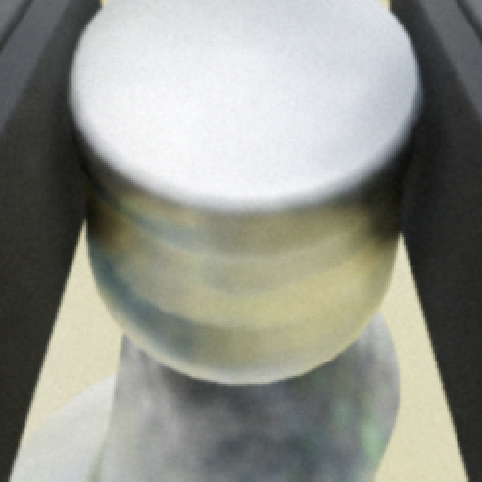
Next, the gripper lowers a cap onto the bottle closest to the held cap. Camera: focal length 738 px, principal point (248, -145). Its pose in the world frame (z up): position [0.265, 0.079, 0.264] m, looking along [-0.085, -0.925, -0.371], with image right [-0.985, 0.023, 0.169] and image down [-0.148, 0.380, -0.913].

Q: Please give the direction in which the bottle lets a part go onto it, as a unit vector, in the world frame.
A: [0.00, 0.00, -1.00]
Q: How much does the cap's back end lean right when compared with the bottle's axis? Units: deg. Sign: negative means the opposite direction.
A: -7.1
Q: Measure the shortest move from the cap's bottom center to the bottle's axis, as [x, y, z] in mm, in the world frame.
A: [-3.7, 3.9, 0.0]
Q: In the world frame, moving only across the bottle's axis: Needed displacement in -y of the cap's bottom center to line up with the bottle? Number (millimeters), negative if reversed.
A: -4
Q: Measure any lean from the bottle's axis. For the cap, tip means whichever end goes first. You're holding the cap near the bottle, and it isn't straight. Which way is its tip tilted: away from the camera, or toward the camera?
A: away
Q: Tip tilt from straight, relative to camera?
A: 8.0° away from the camera.
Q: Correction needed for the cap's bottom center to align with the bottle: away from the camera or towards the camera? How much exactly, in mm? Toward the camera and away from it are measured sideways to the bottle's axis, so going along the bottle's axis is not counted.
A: Towards, 3 mm
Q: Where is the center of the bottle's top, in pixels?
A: (262, 344)
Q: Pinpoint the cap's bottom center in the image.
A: (242, 224)
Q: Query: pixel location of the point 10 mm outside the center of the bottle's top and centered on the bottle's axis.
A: (281, 272)
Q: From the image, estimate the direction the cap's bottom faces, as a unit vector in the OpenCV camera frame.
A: [-0.02, 0.88, 0.47]
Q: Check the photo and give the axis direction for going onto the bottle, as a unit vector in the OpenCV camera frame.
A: [-0.17, 0.91, 0.37]
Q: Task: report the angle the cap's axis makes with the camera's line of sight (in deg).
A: 35.2°
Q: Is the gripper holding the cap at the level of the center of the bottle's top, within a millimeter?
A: No
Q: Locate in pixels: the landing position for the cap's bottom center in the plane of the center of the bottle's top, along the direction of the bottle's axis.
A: (224, 303)
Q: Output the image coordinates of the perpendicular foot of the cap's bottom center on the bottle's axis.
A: (283, 264)
